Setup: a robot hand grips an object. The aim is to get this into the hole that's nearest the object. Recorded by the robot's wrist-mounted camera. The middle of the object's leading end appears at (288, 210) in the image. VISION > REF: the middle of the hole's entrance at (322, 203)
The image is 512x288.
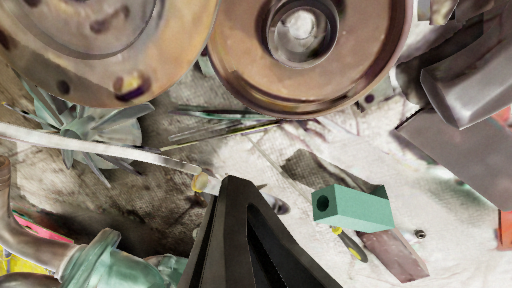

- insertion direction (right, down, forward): [0.82, 0.28, 0.49]
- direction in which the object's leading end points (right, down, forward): [0.76, 0.34, 0.56]
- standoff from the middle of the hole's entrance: 34.9 mm
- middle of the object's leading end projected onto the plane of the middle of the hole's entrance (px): (335, 220)
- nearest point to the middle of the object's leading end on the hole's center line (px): (277, 192)
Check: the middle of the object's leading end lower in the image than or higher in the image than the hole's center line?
lower
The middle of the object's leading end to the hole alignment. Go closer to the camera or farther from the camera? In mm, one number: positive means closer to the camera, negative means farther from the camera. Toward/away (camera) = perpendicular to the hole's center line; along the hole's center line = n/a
-12.1
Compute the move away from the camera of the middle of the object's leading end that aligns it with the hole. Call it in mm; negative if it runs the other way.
+12.1
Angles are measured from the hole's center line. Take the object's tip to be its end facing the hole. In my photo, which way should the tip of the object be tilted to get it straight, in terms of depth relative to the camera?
Toward the camera
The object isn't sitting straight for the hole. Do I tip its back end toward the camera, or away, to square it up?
Away
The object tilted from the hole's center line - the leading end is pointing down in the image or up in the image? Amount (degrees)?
down, 4°
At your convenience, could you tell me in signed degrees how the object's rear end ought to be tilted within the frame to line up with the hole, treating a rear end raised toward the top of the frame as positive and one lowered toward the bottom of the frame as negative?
-4°
